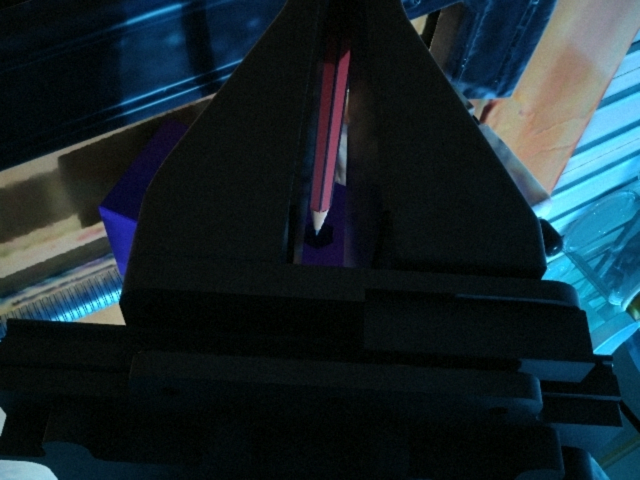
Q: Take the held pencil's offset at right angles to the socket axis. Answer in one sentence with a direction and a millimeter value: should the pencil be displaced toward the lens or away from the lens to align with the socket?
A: It should be displaced 1 mm away from the lens.
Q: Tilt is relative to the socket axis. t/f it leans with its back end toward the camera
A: true
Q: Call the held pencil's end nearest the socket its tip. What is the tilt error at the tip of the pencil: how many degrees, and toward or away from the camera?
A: 7° away from the camera
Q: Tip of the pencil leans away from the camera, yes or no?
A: Yes
